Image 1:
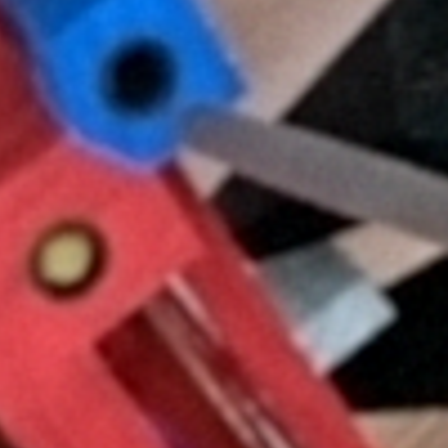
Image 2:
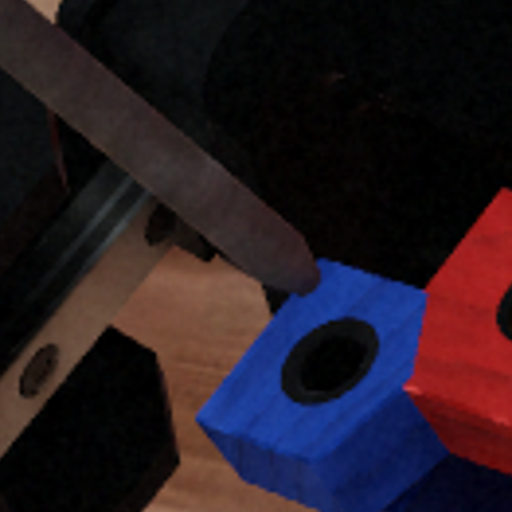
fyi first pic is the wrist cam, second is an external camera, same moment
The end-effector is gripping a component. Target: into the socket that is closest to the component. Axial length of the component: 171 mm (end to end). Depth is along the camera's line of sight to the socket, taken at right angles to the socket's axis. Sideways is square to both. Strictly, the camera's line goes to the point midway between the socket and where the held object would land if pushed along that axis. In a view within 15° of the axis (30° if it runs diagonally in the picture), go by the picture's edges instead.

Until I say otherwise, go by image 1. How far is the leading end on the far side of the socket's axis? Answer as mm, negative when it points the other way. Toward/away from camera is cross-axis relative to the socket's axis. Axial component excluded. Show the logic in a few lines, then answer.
Image 1: leading end at (184, 119), socket at (139, 78)
Image 2: leading end at (312, 285), socket at (329, 361)
Let g be the gap along the axis, d the offset away from image 1's camera, and s the offset downward in image 1
s ≈ -0.6 mm
In image 1 it looks 5.0 mm out along the axis: 0.5 g + 0.86 d = 5.0
In image 2 it looks 5.1 mm out along the axis: 0.76 g + 0.35 d - 0.54 s = 5.1
Solving: g = 4.9 mm, d = 3.0 mm
Final answer: +3.0
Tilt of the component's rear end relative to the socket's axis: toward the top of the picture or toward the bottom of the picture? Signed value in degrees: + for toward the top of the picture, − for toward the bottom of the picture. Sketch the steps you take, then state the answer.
Leading end at (184, 119)
30 mm back along its center line: (362, 186)
If it were straight, that would be at (329, 279)
The difference has a component of 87.6 px toward the top of the picture
At about 13.26 px/mm, that's 87.6 / 13.26 = 6.6 mm
Its rear end leans asin(6.6 / 30) = 13° that way, so its leading end points toward the bottom of the picture
Final answer: +13
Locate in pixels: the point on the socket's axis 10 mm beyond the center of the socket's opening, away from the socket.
(179, 126)
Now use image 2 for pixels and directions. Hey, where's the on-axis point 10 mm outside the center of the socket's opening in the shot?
(264, 273)
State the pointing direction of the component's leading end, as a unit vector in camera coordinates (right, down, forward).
[0.66, 0.55, 0.51]
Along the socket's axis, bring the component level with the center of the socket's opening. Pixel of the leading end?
(342, 327)
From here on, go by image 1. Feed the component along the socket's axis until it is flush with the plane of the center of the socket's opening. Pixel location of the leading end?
(164, 97)
